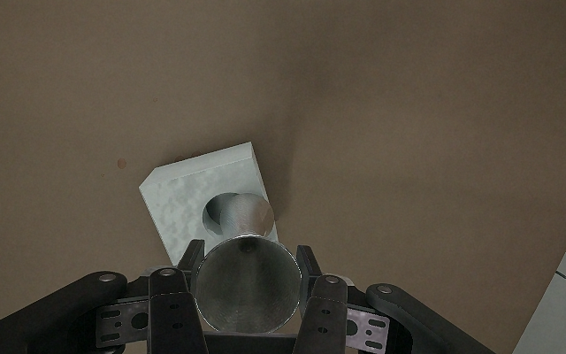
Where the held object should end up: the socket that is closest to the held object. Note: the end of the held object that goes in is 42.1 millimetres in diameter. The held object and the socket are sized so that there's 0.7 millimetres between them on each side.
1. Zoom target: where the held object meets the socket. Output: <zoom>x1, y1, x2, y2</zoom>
<zoom>130, 114, 370, 354</zoom>
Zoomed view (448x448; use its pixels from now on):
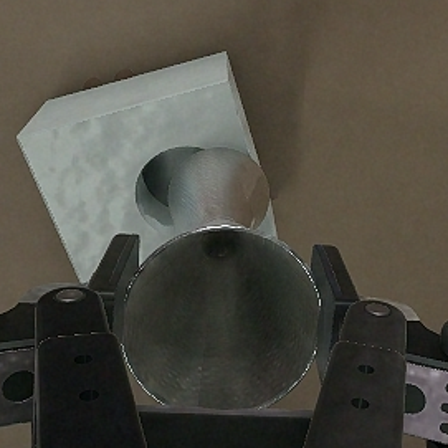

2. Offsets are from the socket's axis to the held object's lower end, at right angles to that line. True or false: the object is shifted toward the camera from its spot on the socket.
True

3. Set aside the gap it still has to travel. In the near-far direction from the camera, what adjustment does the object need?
Move it farther from the camera.

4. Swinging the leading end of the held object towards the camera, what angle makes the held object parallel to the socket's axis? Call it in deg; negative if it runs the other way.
12

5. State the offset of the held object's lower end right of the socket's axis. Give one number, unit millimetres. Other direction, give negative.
13.3

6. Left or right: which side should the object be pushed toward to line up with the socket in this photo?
left

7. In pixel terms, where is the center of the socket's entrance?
(187, 194)

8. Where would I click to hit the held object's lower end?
(219, 196)

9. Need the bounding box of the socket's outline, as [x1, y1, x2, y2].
[135, 146, 238, 239]

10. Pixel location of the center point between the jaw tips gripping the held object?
(225, 274)

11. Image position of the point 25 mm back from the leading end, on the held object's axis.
(219, 213)

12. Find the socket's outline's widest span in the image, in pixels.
104

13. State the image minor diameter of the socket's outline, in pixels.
93

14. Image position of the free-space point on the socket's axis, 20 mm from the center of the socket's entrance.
(185, 216)

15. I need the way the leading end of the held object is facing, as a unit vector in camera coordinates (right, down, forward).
[-0.11, -0.13, 0.98]

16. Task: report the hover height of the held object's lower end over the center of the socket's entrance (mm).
4.6

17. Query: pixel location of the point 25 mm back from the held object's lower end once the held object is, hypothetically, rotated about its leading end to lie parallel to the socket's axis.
(219, 226)

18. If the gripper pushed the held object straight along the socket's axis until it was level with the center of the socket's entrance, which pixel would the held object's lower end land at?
(219, 191)
